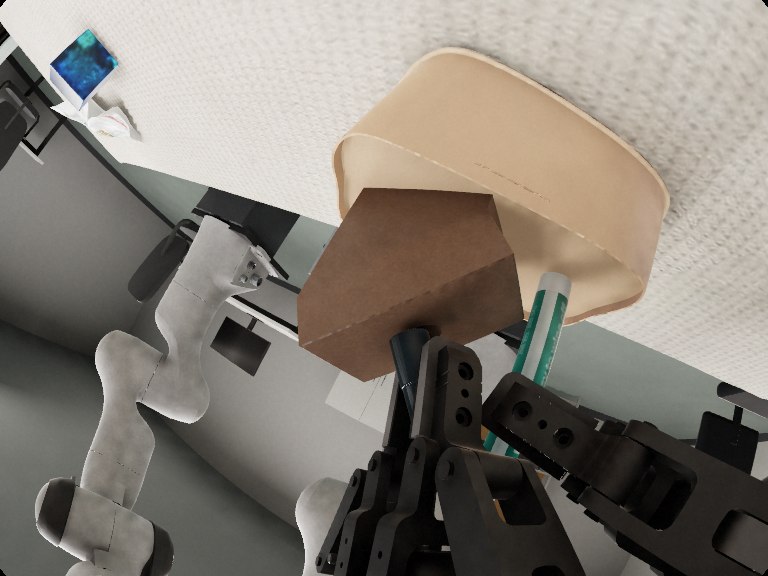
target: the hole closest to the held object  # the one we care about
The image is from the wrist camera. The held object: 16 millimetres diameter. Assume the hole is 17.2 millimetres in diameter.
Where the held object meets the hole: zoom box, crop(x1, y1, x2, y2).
crop(340, 240, 480, 380)
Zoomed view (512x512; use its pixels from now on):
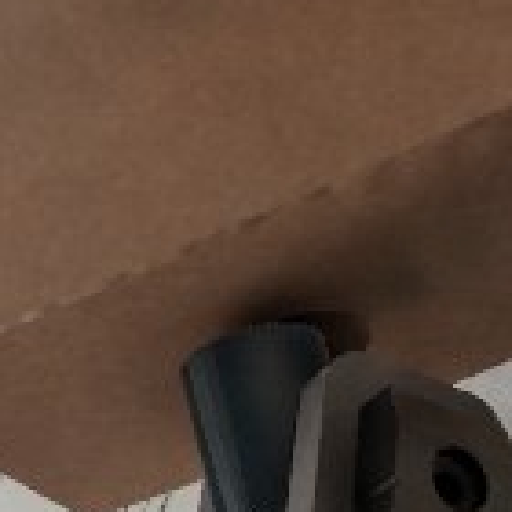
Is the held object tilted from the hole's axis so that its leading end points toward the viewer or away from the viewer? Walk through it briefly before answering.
Leading end at (250, 355)
10 mm back along its center line: (274, 441)
If it were straight, that would be at (272, 438)
The difference has a component of 4.6 px away from the viewer
At about 3.82 px/mm, that's 4.6 / 3.82 = 1.2 mm
Its back end leans asin(1.2 / 10) = 7° that way, so its leading end points toward the viewer
Answer: toward
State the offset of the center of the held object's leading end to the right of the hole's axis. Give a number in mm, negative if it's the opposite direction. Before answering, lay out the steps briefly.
Leading end at (250, 355), hole at (300, 351)
Gap along the axis ≈ 3.1 mm
Pushed straight in, it lands at (244, 331)
Its miss has a component of 48.4 px to the left
Scale that way ≈ 9.0 px/mm
Offset = 48.4 / 9.0 = 5.4 mm
Answer: -5.4
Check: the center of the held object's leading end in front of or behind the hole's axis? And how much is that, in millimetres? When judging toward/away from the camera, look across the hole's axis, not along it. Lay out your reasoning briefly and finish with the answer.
Leading end at (250, 355), hole at (300, 351)
Gap along the axis ≈ 3.1 mm
Pushed straight in, it lands at (244, 331)
Its miss has a component of 34.6 px toward the viewer
Scale that way ≈ 4.2 px/mm
Offset = 34.6 / 4.2 = 8.2 mm
Answer: 8.2 mm in front
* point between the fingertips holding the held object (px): (347, 488)
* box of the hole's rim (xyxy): [226, 310, 372, 389]
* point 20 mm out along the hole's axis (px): (345, 511)
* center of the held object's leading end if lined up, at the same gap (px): (306, 374)
